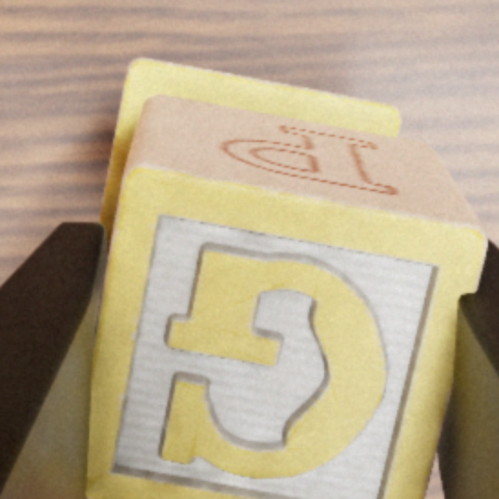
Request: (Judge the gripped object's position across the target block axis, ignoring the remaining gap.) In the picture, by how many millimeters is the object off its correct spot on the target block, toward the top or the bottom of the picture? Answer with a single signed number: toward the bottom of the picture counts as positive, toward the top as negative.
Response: +4 mm
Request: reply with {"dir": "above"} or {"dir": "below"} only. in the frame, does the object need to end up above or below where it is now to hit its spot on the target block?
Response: {"dir": "above"}
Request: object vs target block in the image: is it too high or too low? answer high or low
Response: low
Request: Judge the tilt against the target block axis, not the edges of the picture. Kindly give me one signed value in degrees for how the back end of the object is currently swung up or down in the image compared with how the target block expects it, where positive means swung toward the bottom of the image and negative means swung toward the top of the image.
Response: +12°
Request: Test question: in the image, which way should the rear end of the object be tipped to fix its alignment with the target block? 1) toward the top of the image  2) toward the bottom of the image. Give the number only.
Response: 1
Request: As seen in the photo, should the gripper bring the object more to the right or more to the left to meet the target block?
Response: It should bring it more to the left.
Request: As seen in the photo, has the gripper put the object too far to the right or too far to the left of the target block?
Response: It has put it too far to the right.
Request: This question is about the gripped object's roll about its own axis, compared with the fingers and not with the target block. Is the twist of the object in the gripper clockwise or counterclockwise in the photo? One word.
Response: clockwise
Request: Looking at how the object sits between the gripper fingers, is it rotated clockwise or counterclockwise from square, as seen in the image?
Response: Clockwise
